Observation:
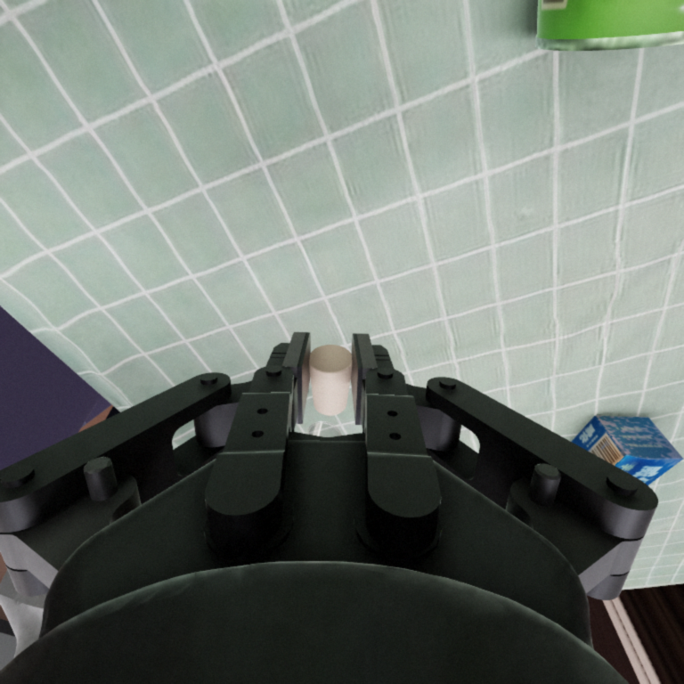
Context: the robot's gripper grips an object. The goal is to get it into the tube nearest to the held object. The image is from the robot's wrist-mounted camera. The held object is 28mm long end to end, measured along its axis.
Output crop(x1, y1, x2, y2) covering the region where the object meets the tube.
crop(260, 330, 410, 480)
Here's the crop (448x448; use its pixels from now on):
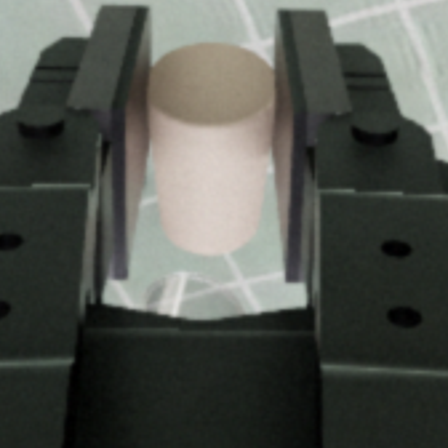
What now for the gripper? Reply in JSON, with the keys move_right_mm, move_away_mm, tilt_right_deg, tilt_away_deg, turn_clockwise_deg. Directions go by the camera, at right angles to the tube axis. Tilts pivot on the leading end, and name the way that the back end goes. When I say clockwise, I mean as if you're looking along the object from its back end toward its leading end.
{"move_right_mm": 2.2, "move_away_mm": 0.3, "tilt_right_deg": 12, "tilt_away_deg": -1, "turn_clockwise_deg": 0}
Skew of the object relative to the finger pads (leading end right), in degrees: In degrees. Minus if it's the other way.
0
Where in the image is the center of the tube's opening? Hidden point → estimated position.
(192, 318)
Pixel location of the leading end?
(210, 219)
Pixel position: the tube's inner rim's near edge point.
(179, 360)
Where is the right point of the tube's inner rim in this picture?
(241, 333)
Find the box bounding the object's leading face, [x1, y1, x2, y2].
[160, 183, 260, 257]
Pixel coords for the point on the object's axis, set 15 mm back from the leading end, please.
(211, 148)
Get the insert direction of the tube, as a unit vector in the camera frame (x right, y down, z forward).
[-0.22, 0.74, 0.64]
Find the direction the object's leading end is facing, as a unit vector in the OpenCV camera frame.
[-0.03, 0.79, 0.61]
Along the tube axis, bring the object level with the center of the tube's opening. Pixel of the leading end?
(179, 315)
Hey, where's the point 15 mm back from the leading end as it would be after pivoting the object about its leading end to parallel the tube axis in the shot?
(230, 154)
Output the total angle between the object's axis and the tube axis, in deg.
12
